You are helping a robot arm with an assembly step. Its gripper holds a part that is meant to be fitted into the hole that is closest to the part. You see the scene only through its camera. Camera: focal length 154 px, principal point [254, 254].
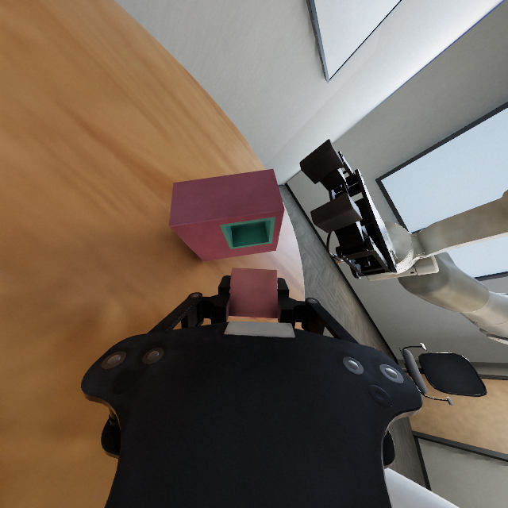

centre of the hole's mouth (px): [249, 235]
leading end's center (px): [254, 275]
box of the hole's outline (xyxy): [225, 220, 270, 247]
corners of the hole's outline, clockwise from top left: [225, 226], [270, 220], [268, 242], [233, 247]
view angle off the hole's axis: 59 degrees
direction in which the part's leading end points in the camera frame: [0.04, -0.91, 0.42]

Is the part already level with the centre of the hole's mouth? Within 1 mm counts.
no
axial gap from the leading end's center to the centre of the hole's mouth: 31 mm
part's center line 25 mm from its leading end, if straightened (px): [259, 310]

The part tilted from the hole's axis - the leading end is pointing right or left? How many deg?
right, 10 degrees

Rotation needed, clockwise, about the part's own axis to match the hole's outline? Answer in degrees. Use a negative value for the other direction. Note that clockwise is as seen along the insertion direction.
-4

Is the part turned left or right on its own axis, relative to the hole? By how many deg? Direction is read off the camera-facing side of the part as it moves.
right, 4 degrees

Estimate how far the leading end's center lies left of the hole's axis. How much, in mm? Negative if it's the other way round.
1

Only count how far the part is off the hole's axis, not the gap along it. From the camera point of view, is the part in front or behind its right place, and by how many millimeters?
Behind, 6 mm

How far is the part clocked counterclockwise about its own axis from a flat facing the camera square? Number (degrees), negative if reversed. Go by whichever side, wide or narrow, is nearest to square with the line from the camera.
-1
